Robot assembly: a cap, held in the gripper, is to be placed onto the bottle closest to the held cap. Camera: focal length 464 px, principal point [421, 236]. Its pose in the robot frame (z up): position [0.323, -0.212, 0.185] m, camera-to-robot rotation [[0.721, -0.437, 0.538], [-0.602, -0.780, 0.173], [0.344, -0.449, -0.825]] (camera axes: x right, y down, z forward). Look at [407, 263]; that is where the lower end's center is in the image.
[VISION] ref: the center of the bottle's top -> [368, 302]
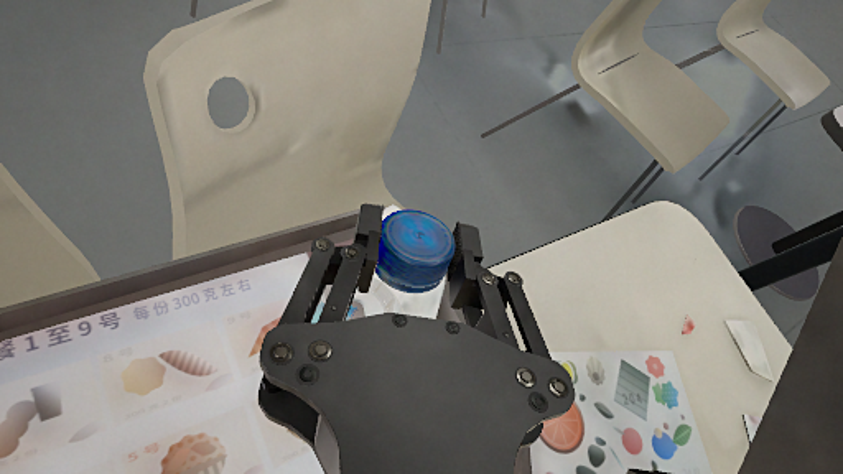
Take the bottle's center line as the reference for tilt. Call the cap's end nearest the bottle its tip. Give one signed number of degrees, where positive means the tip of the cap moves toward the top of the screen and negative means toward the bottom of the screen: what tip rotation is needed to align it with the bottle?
17
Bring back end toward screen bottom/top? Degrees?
Toward screen bottom, 17°
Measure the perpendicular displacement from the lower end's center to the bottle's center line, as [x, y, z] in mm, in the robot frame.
[-11.2, -0.2, 0.0]
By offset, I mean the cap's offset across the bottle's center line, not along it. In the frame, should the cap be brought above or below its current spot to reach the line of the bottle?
Below
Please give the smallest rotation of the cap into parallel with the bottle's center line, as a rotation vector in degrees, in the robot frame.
[15, -8, 0]
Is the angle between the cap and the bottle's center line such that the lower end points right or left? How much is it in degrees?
3° right
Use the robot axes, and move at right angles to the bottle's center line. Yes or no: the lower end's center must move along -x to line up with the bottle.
yes
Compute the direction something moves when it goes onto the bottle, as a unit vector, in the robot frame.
[0.00, 0.00, -1.00]
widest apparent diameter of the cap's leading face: 77 px
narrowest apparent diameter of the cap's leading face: 55 px
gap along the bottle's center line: 30.3 mm
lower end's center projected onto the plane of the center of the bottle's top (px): [386, 290]
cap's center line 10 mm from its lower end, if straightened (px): [415, 253]
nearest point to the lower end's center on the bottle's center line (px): [387, 277]
